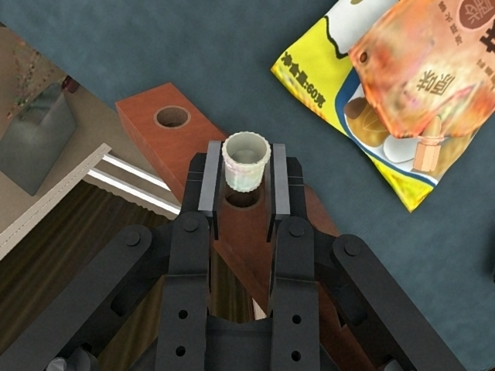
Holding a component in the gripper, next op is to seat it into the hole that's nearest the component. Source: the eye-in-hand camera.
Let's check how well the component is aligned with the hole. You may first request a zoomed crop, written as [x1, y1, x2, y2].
[190, 140, 310, 260]
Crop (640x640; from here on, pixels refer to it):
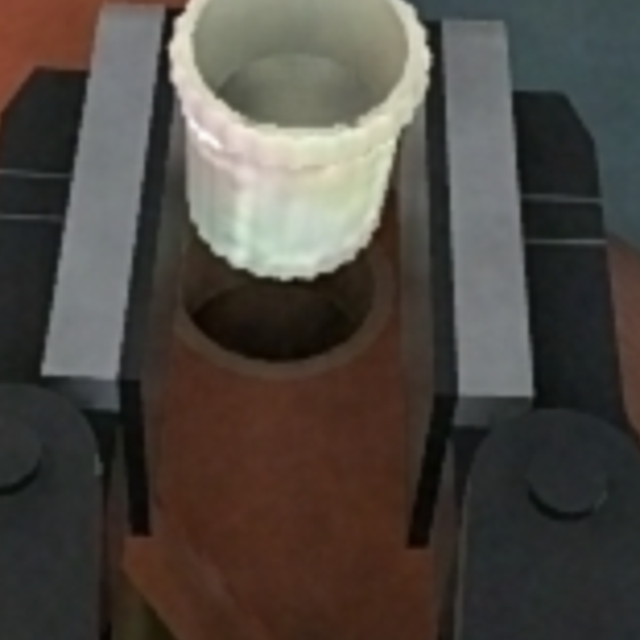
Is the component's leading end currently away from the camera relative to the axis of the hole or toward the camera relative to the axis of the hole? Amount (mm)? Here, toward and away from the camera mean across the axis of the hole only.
toward, 1.7 mm
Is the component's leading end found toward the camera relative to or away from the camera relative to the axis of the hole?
toward
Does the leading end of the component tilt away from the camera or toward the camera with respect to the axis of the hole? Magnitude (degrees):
away, 3 degrees
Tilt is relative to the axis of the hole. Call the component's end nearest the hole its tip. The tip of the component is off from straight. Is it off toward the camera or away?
away
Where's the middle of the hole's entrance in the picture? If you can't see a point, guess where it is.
(275, 281)
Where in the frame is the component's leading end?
(283, 210)
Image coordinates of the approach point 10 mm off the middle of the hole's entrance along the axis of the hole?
(279, 213)
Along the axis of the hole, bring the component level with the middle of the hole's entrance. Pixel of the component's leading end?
(278, 296)
